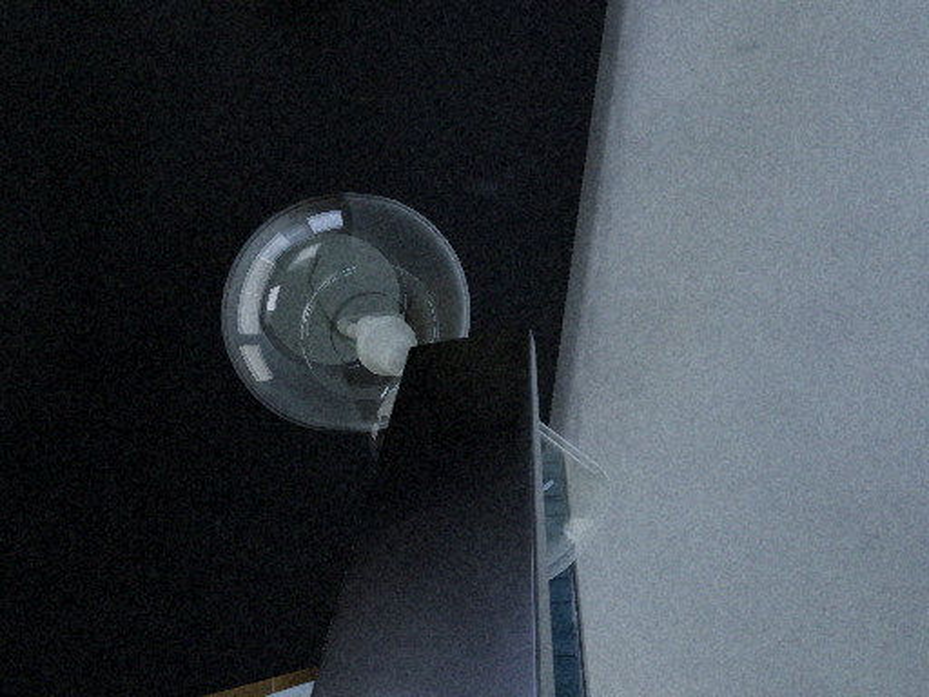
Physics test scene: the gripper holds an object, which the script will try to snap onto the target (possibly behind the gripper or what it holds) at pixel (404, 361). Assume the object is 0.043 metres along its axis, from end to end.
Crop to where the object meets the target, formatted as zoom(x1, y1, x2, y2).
zoom(350, 260, 600, 510)
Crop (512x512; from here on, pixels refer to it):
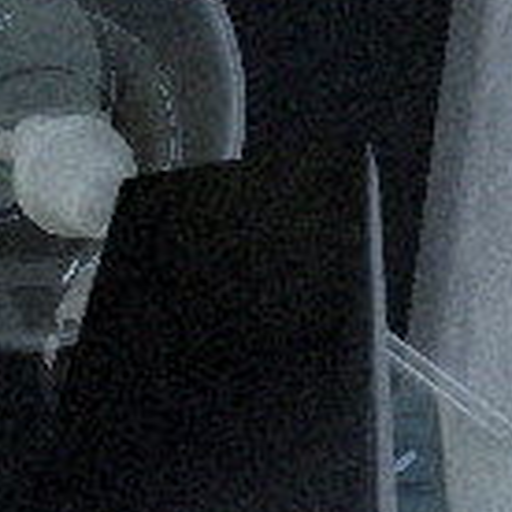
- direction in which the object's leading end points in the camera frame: [-0.57, -0.40, 0.71]
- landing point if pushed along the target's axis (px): (107, 241)
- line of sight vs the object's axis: 47°
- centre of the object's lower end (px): (178, 312)
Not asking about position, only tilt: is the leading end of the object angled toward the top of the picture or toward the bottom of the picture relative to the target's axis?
up
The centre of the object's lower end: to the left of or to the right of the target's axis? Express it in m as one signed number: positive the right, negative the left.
-0.0007
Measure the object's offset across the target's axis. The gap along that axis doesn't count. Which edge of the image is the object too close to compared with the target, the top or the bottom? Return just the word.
bottom
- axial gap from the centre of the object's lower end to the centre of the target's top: 0.0268 m
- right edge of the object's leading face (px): (300, 274)
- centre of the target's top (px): (110, 207)
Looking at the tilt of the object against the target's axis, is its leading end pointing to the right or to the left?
left
